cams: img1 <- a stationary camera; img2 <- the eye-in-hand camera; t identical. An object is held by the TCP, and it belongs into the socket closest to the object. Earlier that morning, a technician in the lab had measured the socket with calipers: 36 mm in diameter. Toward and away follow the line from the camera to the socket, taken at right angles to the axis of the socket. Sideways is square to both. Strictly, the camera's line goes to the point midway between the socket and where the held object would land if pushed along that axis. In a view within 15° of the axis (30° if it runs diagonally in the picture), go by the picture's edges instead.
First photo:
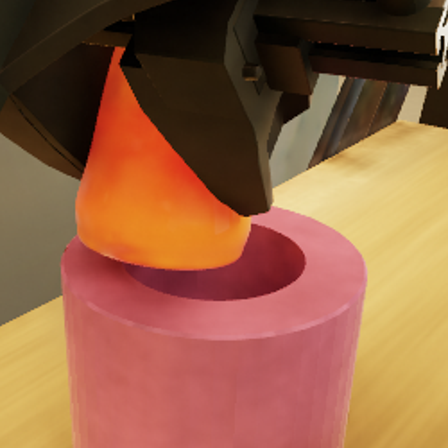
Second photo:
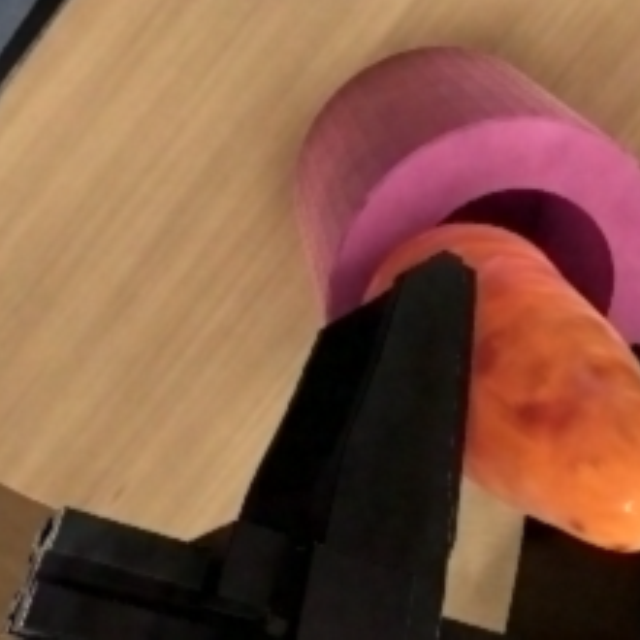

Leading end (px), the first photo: [159, 247]
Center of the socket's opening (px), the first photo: [213, 255]
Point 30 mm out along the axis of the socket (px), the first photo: [218, 103]
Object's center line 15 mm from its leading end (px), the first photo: [168, 170]
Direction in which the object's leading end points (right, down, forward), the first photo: [-0.12, 0.94, 0.32]
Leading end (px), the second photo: [451, 320]
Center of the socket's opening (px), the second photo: [510, 294]
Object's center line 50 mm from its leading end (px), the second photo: [619, 468]
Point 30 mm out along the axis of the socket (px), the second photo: [581, 398]
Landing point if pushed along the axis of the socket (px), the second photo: [447, 312]
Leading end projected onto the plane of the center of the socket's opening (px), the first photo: [159, 259]

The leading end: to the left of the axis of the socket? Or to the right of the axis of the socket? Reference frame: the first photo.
Left

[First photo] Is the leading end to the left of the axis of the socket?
Yes

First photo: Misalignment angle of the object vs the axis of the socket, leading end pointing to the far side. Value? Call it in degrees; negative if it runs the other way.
-9

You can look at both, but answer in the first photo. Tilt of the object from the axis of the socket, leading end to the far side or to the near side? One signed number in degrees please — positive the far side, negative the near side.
-9

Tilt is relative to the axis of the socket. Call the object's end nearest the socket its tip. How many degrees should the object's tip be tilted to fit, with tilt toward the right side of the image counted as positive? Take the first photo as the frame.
6°

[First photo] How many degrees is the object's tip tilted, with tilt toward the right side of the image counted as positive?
-6°

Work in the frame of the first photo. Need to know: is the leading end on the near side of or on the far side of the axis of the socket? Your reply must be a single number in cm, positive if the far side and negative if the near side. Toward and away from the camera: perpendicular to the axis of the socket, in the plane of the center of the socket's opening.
-0.23

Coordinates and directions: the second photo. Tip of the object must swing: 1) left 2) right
2

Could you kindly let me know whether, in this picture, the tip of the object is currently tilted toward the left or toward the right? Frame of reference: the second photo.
The tip is tilted toward the left.
